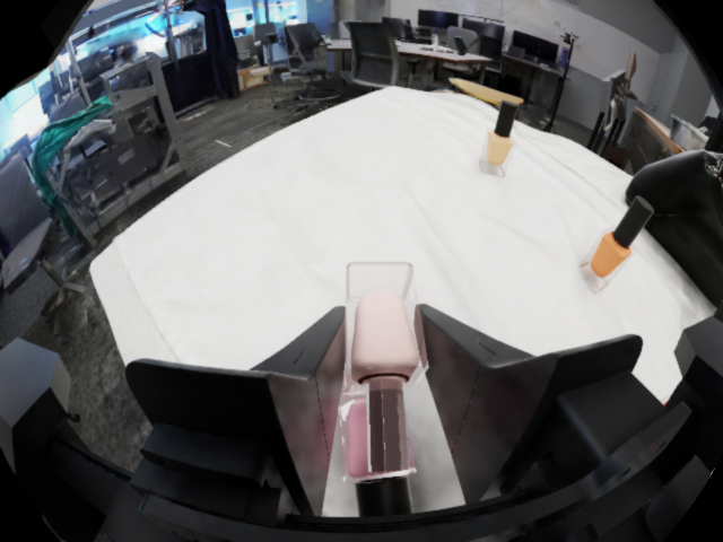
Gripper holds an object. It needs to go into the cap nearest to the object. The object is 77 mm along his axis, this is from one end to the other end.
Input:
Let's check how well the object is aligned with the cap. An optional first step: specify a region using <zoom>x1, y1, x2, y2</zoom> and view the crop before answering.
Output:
<zoom>330, 370, 500, 540</zoom>
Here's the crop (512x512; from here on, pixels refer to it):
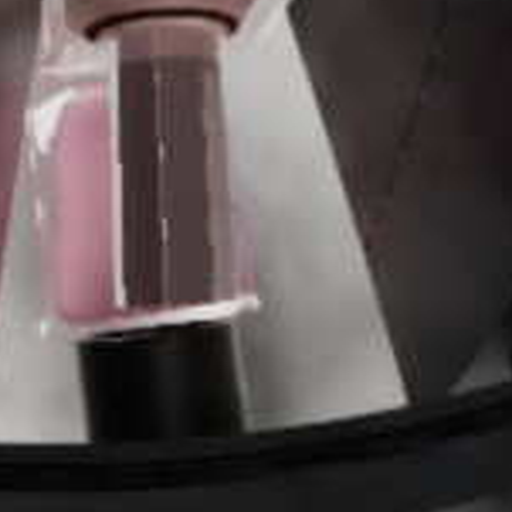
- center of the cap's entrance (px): (154, 329)
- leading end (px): (175, 304)
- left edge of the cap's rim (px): (86, 337)
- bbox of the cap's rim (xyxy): [87, 319, 221, 338]
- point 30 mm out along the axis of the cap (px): (121, 73)
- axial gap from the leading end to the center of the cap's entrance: 2.5 mm
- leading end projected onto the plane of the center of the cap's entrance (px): (178, 326)
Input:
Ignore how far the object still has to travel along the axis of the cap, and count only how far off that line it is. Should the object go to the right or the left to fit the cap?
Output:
It should go to the left.
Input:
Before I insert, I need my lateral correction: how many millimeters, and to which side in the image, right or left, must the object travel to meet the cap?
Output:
2.5 mm, left
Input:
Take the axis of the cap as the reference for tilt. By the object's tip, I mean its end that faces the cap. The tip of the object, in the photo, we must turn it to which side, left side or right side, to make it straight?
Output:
right
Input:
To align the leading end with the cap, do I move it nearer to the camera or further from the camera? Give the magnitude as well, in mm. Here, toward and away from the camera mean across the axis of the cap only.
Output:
Hard to tell from this view: somewhere between 3.0 mm nearer and 21.0 mm further. A closer look or another angle would help.
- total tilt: 5.2°
